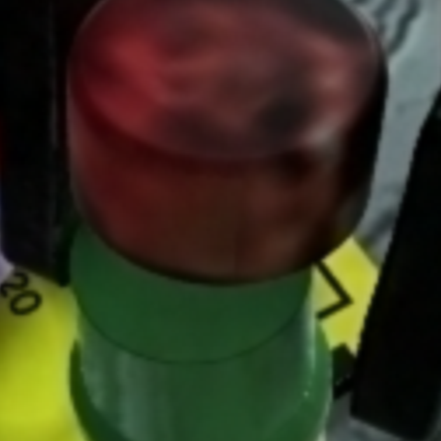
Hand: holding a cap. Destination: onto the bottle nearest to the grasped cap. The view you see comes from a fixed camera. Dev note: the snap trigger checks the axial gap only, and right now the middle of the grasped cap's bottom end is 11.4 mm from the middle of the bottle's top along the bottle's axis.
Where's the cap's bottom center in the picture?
[220, 172]
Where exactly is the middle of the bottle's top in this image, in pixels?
[190, 257]
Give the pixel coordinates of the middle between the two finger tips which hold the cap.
[251, 284]
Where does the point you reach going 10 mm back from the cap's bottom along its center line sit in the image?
[224, 81]
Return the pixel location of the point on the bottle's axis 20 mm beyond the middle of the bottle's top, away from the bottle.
[182, 113]
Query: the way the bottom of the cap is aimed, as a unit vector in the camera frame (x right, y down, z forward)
[0.01, 0.65, 0.76]
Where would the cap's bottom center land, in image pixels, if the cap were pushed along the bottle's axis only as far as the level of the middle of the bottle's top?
[222, 251]
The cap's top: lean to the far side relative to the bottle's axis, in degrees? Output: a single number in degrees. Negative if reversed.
+7
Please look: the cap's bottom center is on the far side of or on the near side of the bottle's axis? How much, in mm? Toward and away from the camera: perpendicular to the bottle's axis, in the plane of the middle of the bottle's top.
1 mm to the far side
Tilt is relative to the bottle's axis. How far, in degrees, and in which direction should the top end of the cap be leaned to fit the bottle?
3° to the left
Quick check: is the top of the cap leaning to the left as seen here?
No.
